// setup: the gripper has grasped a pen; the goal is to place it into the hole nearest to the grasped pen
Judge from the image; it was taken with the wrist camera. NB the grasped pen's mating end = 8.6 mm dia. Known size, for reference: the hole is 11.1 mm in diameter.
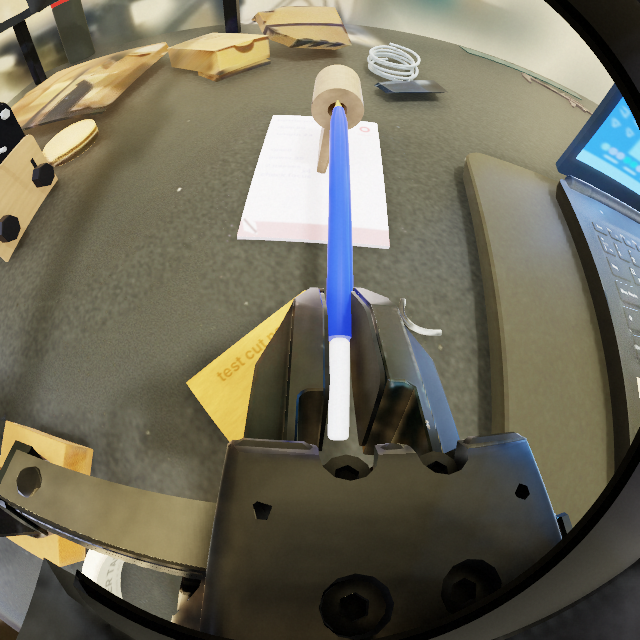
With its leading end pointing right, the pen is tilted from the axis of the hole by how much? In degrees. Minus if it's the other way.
-0.7
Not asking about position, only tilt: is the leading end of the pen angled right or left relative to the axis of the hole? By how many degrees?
Left, 0.7°
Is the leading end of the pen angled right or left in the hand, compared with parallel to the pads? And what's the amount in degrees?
Right, 0.2°
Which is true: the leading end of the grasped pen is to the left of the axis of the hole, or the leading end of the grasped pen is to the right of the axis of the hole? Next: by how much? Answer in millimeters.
0 mm
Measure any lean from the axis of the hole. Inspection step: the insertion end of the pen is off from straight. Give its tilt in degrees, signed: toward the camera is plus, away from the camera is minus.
6.4°
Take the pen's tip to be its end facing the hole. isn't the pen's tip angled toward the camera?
yes
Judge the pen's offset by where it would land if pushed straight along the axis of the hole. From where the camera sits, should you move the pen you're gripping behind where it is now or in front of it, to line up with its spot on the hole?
Behind
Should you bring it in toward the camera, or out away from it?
Out away from it
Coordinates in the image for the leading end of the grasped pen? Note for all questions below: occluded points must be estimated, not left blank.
[337, 100]
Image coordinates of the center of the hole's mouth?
[337, 110]
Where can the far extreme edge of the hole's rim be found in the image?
[337, 118]
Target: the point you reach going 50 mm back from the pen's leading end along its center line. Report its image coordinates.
[338, 157]
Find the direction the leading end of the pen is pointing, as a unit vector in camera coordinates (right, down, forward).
[0.03, -0.94, 0.34]
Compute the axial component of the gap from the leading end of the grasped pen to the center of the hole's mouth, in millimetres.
0 mm
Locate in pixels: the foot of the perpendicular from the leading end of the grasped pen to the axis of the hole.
[337, 110]
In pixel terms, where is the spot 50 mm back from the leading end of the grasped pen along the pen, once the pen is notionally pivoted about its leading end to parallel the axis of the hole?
[337, 147]
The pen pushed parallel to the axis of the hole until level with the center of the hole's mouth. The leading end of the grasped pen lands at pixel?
[337, 100]
